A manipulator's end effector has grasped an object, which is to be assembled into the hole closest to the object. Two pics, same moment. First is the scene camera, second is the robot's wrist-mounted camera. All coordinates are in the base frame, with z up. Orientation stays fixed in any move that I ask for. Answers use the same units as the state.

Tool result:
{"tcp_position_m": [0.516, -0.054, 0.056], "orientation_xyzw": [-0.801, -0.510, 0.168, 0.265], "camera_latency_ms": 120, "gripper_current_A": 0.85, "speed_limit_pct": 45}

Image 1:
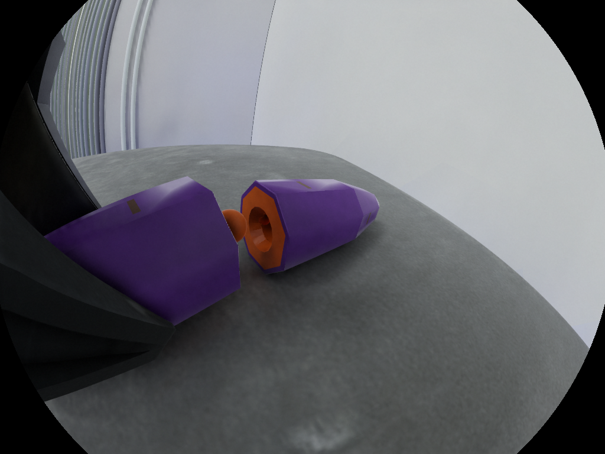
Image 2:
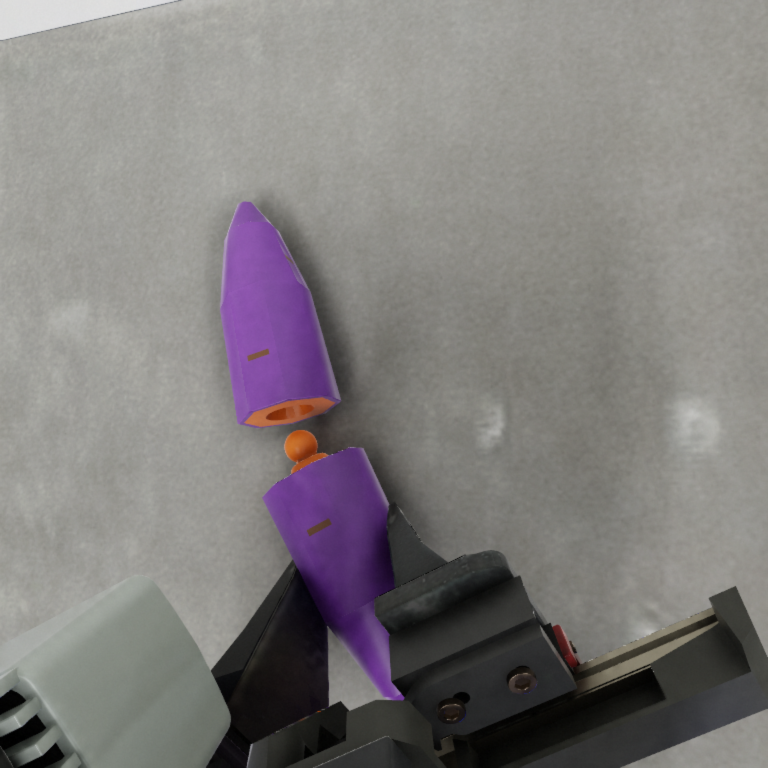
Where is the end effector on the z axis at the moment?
0.056

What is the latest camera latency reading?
120 ms
